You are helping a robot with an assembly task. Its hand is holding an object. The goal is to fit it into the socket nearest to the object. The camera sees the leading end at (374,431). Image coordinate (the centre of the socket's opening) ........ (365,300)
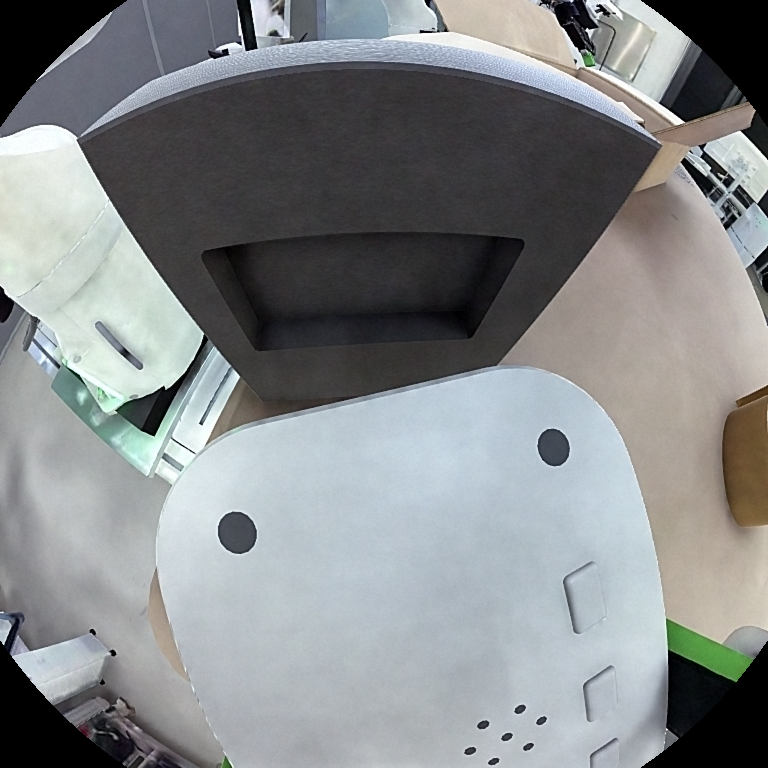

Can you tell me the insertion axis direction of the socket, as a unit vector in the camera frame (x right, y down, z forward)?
[-0.09, -0.93, 0.36]
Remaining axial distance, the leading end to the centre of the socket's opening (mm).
35 mm
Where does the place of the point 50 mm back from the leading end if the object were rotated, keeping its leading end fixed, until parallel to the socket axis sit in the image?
(397,667)
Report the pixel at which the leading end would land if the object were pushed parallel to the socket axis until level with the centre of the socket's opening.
(363,290)
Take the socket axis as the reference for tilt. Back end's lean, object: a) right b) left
a
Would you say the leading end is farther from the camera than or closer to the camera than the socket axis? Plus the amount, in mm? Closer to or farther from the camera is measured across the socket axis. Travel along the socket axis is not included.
Closer, 4 mm
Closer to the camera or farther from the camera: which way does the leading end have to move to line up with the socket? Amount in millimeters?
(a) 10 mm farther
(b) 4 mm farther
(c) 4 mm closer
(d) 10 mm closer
b
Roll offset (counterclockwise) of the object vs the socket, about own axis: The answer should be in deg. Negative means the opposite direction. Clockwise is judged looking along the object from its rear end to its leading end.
0.9
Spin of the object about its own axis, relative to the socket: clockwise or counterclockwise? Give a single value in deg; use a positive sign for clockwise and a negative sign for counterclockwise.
-0.9
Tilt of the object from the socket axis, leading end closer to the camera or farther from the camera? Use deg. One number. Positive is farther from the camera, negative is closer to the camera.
2.0
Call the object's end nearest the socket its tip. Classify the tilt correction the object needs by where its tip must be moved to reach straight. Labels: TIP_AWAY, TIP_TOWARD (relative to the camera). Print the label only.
TIP_TOWARD
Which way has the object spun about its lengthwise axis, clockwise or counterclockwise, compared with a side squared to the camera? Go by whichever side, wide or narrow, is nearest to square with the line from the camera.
Clockwise
